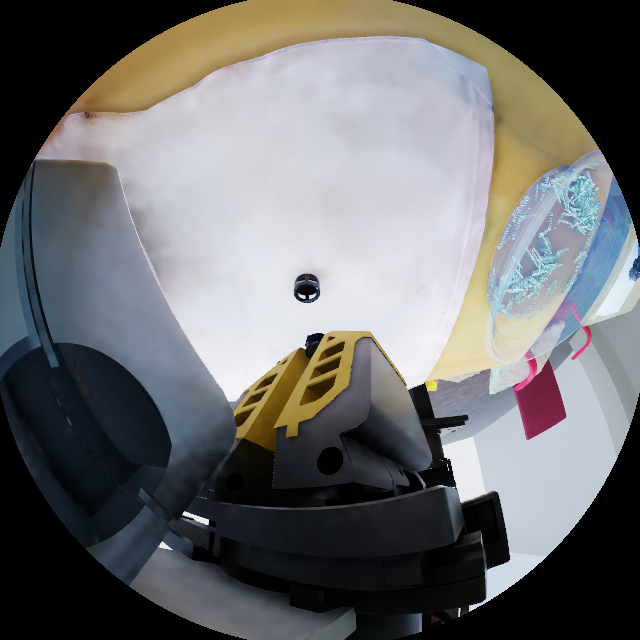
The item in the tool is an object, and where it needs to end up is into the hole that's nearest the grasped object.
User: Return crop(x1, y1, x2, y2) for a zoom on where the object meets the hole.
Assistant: crop(270, 270, 370, 370)
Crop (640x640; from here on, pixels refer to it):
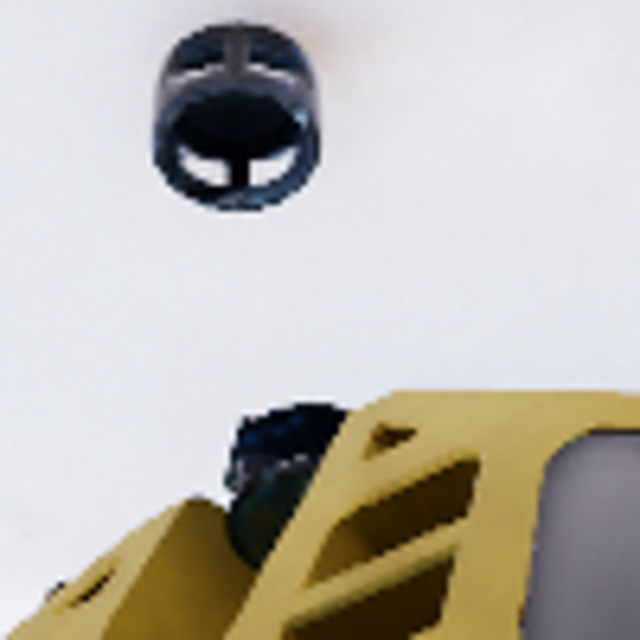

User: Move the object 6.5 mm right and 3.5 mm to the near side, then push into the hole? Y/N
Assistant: No. That move goes the wrong way. Swing the object's rear end 7° to the far side, pivoting on its leading end. Move the object 6.5 mm left and 3.5 mm to the near side. Then slide it straight in.

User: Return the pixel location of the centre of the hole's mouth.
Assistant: (236, 151)

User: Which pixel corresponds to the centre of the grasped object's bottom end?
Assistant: (312, 462)

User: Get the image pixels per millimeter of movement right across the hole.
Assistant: 10.7

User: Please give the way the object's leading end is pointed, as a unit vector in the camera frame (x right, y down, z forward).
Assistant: [0.00, -0.63, 0.78]

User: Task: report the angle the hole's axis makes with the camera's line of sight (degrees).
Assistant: 39°

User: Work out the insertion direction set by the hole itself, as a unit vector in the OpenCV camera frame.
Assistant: [-0.02, -0.72, 0.69]

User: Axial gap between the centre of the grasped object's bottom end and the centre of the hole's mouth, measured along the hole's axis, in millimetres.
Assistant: 34.0 mm

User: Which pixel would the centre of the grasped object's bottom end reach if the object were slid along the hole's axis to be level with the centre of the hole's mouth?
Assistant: (304, 179)

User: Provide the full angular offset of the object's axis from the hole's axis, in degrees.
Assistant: 7°
